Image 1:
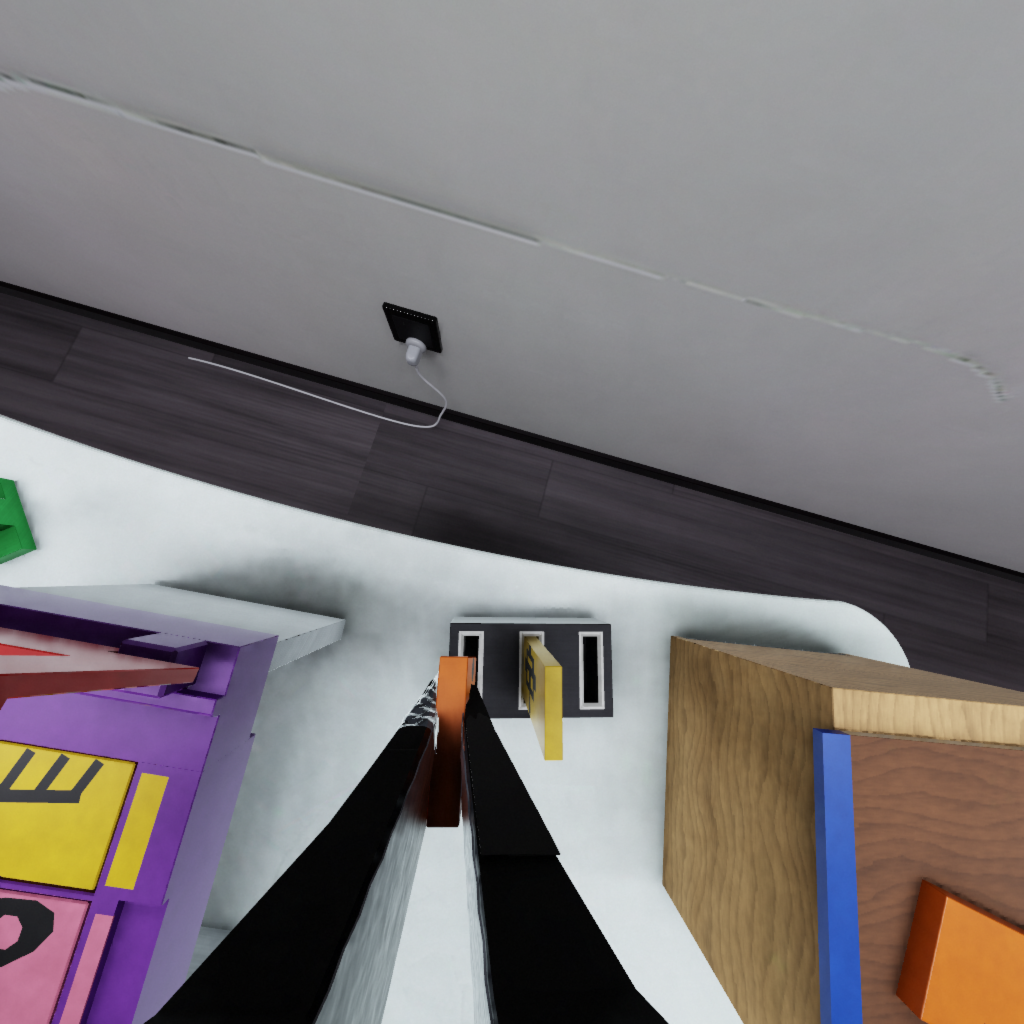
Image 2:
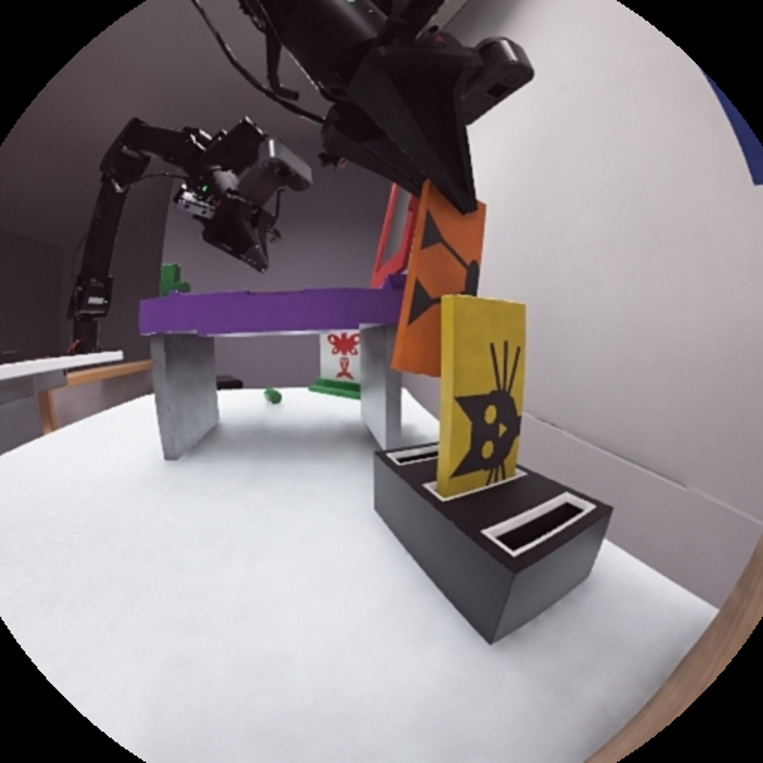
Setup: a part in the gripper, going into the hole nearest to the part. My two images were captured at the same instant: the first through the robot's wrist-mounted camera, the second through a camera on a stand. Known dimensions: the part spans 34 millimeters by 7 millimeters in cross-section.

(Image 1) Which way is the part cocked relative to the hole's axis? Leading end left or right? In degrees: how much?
0 degrees
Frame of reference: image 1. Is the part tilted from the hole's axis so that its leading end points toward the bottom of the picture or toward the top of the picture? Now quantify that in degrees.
12 degrees down
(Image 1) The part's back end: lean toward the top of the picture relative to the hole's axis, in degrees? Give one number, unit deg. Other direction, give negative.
12
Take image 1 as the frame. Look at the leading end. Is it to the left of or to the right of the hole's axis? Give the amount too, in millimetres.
0.4 mm left
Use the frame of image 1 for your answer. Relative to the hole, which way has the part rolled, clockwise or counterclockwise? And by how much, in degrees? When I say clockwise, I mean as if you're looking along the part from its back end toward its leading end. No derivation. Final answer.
1 degree clockwise
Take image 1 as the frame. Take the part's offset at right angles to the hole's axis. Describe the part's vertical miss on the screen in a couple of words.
Too far down
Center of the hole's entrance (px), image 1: [470, 670]
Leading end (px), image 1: [466, 696]
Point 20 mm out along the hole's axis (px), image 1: [469, 680]
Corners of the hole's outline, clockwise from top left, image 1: [462, 634], [481, 634], [478, 706], [459, 706]
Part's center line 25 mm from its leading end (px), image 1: [463, 702]
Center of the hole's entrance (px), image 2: [432, 452]
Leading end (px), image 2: [428, 375]
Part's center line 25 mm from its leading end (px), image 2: [438, 320]
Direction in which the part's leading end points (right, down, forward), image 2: [-0.18, 0.98, 0.05]
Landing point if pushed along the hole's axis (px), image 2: [426, 452]
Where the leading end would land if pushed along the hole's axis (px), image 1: [469, 675]
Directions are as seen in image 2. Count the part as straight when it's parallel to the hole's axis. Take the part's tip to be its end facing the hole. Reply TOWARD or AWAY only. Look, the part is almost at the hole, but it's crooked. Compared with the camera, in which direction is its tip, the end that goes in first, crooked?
TOWARD
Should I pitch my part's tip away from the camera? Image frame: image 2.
Yes.
